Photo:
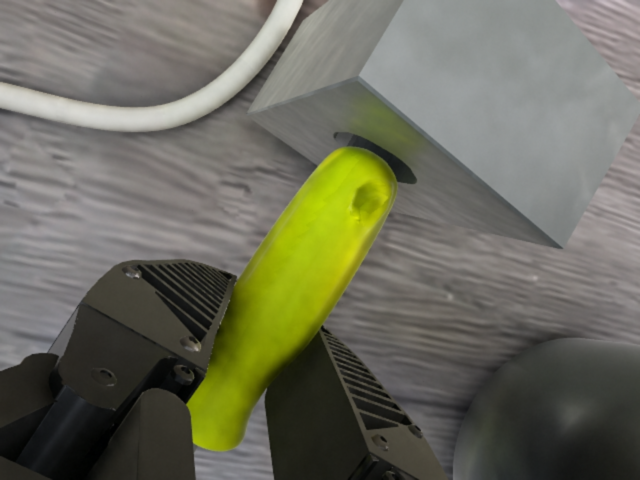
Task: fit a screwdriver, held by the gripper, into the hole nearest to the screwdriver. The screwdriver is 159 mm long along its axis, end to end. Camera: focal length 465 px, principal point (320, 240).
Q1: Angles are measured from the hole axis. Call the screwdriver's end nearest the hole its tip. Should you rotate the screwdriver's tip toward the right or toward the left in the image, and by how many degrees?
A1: Toward the left, 3°

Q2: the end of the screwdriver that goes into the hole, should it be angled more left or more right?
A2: left

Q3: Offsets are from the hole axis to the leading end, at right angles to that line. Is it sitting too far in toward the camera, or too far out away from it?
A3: Too far in toward the camera

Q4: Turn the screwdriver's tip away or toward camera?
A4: away

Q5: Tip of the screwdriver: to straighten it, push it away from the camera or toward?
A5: Away
